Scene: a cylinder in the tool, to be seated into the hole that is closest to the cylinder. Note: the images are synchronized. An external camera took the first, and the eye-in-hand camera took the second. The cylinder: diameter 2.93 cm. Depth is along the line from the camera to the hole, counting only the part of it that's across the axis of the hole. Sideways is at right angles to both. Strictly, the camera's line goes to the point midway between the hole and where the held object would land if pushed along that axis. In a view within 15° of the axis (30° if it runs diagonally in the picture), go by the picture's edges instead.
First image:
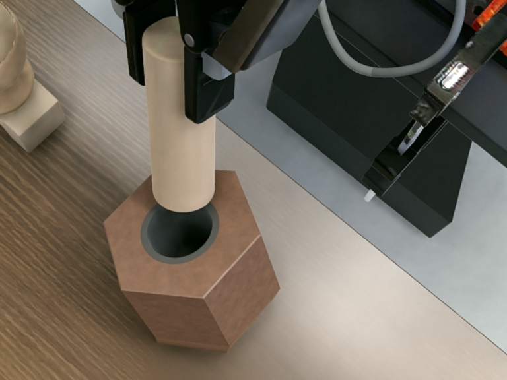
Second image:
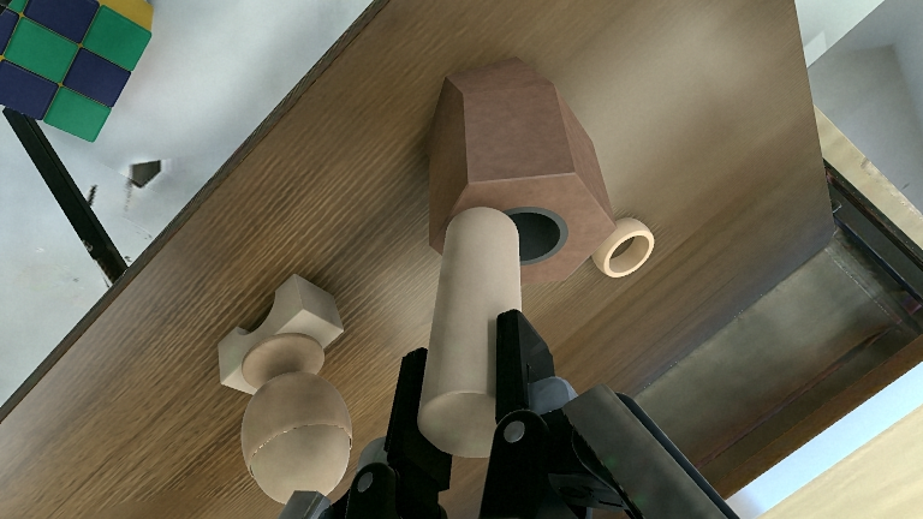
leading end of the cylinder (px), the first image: [183, 190]
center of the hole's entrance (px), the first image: [179, 227]
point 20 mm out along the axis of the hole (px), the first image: [167, 205]
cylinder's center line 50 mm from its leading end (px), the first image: [181, 112]
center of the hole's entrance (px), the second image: [522, 238]
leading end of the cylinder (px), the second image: [482, 236]
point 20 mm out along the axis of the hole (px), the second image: [527, 276]
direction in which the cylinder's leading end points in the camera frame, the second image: [0.06, -0.60, 0.79]
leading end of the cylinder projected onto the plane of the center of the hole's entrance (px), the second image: [481, 229]
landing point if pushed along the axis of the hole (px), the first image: [185, 194]
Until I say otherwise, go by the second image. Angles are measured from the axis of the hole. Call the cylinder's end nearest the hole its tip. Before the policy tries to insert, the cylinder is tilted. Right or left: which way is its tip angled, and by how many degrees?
Right, 3 degrees
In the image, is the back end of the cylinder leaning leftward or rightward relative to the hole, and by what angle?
Leftward, 3°
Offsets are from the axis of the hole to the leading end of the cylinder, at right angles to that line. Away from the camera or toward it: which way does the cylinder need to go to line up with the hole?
away
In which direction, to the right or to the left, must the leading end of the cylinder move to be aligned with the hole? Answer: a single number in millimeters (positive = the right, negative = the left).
16.4
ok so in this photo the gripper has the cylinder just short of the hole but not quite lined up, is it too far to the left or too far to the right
too far to the left
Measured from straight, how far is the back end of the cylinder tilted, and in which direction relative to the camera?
15°, toward the camera
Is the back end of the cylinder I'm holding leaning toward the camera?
Yes.
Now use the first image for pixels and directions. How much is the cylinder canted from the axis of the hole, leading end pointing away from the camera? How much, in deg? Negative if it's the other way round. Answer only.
-2
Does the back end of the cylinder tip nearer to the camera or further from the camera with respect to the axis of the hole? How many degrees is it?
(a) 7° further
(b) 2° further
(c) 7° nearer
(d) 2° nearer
b
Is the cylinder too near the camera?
No
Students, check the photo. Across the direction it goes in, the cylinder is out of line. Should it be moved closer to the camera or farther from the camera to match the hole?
Closer
